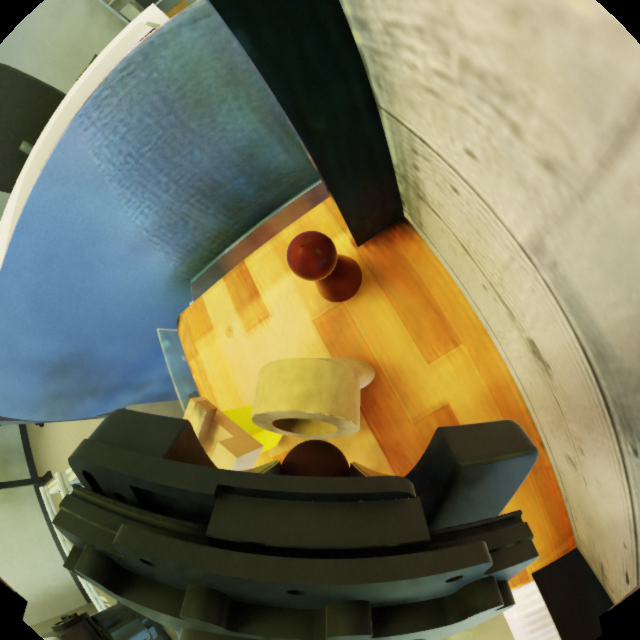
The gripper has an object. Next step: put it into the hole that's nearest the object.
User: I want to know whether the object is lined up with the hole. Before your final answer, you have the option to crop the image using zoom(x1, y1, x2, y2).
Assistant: zoom(250, 380, 410, 540)
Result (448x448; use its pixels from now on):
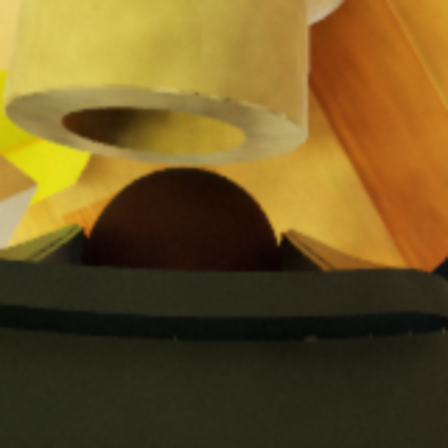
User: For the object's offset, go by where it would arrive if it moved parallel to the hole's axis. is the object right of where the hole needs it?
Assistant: yes
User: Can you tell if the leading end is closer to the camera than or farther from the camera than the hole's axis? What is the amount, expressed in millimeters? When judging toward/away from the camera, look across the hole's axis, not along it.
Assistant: Hard to tell from this view: somewhere between 2.0 mm closer and 9.0 mm farther. A closer look or another angle would help.
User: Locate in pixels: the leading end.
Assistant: [191, 168]
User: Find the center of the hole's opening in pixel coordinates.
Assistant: [153, 133]
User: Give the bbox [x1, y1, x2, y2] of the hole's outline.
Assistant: [61, 107, 246, 153]
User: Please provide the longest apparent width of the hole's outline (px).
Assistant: 185
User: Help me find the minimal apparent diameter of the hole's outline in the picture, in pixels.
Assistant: 43
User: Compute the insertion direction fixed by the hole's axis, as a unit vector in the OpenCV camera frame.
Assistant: [0.07, -0.82, 0.57]
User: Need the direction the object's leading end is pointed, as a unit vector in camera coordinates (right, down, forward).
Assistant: [0.08, -0.82, 0.57]
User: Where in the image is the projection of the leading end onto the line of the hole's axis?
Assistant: [150, 161]
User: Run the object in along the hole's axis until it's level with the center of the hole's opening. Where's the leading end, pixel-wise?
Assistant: [193, 140]
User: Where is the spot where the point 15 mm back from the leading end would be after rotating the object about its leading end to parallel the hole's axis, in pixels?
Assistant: [185, 241]
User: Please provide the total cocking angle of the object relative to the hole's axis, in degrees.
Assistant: 1
